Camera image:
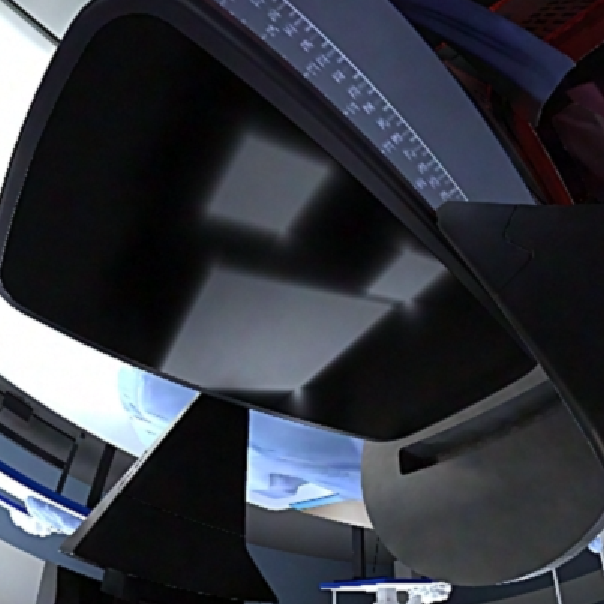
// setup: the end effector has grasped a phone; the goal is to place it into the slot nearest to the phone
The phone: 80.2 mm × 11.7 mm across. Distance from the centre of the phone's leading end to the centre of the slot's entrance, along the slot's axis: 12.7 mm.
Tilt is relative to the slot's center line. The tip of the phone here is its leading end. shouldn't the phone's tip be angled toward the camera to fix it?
yes
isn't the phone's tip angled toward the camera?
no
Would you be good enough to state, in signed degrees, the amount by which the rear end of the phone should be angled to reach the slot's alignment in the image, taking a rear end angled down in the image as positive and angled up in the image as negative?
-5°
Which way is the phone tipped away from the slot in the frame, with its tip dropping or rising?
rising
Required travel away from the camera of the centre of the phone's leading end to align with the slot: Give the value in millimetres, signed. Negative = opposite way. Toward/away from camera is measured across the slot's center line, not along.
-8.6
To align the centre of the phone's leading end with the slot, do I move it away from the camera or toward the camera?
toward
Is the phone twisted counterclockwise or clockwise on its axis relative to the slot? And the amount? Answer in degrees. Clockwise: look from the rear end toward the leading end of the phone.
2° counterclockwise
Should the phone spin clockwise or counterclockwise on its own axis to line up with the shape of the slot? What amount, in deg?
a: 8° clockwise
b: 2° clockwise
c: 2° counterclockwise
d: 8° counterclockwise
b
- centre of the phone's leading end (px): [460, 399]
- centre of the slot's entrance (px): [476, 431]
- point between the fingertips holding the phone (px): [326, 305]
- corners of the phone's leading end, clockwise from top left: [395, 419], [523, 349], [534, 371], [400, 441]
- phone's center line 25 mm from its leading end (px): [432, 385]
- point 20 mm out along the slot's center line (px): [455, 417]
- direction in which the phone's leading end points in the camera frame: [0.67, 0.45, 0.60]
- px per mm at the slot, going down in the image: 2.3
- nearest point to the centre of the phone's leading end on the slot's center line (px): [463, 422]
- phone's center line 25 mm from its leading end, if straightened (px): [429, 375]
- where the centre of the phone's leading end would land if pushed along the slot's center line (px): [473, 408]
